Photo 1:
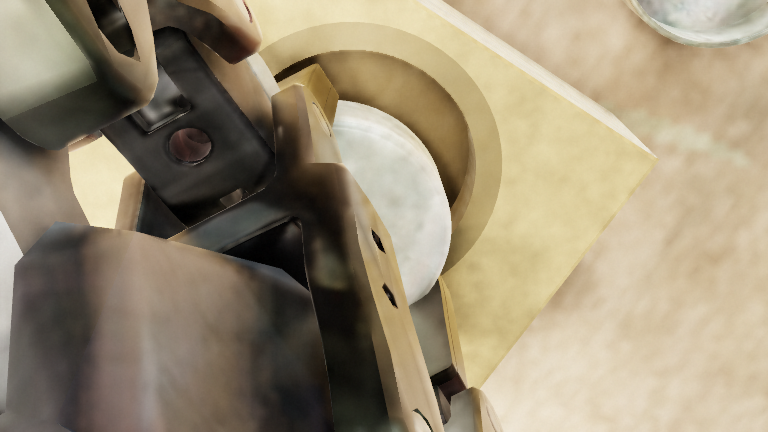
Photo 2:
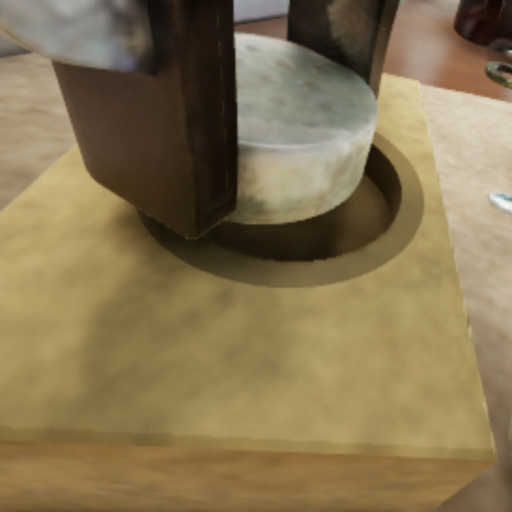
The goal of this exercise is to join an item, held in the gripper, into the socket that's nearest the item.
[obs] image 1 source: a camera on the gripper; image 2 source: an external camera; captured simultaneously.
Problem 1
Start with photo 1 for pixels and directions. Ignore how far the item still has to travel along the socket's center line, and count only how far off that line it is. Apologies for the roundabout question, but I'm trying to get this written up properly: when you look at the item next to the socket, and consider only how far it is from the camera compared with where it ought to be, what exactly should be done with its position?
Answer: Move it closer to the camera
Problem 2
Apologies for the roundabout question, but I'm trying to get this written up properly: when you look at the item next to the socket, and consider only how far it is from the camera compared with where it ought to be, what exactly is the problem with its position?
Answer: It's too far from the camera
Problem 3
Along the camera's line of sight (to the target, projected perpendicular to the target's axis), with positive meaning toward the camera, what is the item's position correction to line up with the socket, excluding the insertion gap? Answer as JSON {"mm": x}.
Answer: {"mm": 5.3}
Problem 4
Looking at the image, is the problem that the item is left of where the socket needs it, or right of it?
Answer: It's left of it.
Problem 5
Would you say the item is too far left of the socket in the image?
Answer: Yes
